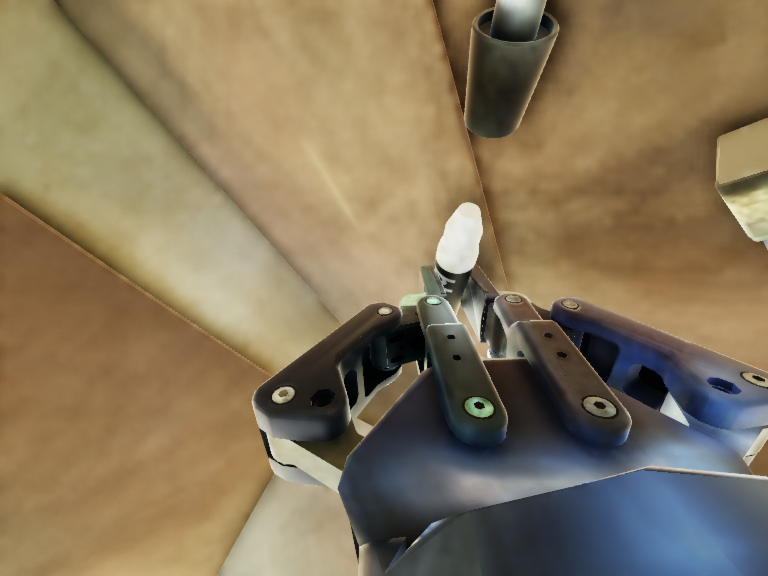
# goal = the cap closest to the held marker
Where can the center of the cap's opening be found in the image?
[491, 120]

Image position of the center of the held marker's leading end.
[469, 210]

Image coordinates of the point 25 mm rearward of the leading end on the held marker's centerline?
[457, 252]

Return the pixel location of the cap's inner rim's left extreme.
[465, 117]

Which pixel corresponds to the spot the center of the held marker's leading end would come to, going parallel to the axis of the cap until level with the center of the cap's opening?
[489, 126]

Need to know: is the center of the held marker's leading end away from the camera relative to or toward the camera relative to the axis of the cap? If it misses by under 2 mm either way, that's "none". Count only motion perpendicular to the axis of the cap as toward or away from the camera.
Toward

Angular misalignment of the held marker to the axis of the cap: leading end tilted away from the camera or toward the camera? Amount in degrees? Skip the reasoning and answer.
1.1° away

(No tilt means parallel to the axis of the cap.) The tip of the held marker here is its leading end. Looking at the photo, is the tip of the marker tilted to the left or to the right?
To the right.

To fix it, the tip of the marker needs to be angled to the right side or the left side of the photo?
It needs to be angled to the left side.

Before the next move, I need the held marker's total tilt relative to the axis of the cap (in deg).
1.9
